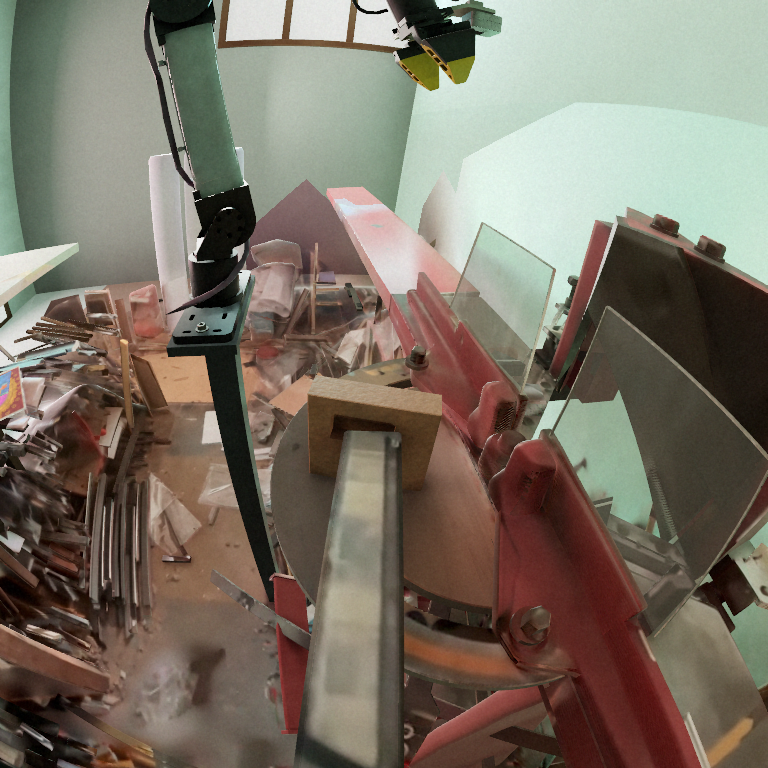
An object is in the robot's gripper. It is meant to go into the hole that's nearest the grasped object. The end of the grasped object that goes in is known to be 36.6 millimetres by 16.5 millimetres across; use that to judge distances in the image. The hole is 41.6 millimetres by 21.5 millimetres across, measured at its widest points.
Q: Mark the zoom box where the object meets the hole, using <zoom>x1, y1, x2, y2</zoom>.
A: <zoom>240, 370, 560, 690</zoom>
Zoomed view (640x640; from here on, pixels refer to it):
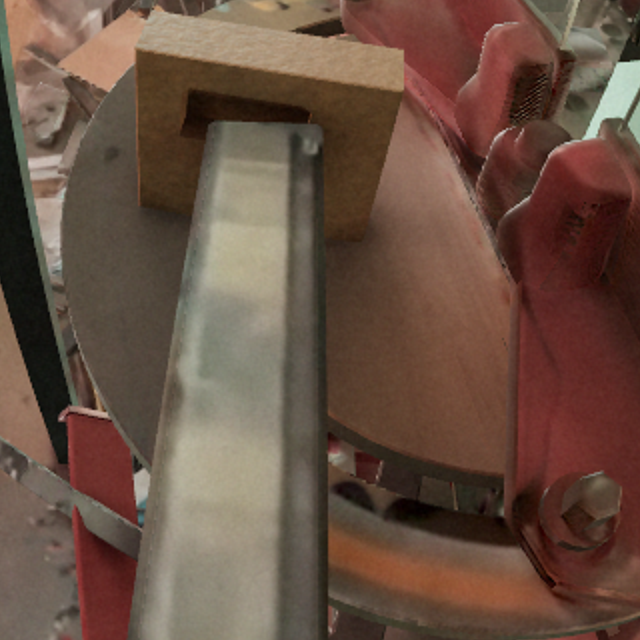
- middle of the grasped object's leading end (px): [263, 142]
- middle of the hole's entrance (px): [243, 122]
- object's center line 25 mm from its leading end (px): [265, 197]
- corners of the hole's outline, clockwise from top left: [180, 86], [312, 108], [303, 156], [179, 136]
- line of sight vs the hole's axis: 43°
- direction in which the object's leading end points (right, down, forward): [-0.04, -0.52, 0.85]
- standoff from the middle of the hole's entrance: 5.4 mm
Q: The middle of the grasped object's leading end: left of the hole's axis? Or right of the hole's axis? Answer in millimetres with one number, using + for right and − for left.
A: 7.6
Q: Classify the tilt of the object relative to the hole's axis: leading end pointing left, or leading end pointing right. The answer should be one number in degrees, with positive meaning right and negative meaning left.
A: -8
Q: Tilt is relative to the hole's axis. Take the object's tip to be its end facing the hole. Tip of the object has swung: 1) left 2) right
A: 1
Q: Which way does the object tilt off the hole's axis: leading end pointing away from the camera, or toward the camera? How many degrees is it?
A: away, 5°
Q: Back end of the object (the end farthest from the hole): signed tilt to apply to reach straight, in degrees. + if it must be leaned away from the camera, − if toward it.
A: 5°
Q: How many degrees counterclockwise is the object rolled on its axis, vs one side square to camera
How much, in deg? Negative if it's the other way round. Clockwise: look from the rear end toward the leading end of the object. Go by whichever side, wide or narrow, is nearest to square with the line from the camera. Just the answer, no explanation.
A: -4
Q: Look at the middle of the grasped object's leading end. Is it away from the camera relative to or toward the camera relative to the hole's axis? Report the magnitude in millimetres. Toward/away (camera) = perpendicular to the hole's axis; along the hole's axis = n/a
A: away, 1.3 mm
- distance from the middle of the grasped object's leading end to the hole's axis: 7.7 mm
